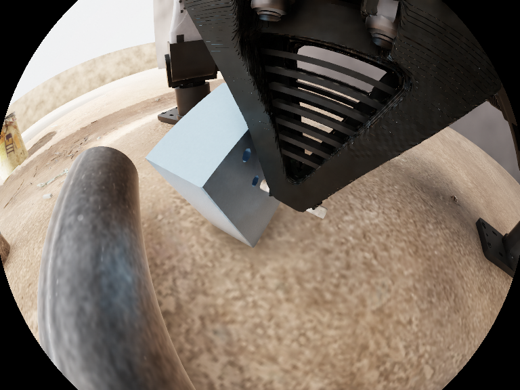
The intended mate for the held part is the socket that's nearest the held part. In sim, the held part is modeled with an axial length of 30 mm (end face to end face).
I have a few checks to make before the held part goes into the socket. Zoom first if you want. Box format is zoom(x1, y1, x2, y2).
zoom(210, 140, 310, 240)
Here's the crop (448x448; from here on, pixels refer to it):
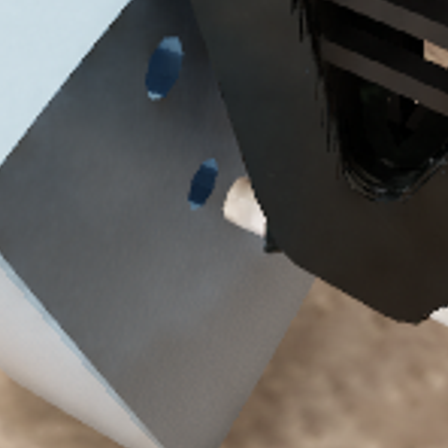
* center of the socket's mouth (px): [203, 184]
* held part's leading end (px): [233, 196]
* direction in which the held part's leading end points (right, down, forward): [-0.86, -0.42, 0.30]
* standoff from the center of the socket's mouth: 3.3 mm
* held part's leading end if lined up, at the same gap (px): [232, 196]
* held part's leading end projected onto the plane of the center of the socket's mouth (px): [204, 184]

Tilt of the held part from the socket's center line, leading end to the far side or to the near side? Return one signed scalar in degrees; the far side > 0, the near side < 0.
-4

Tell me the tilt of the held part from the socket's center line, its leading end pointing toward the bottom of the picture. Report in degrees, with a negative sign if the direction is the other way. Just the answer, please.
-3
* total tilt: 4°
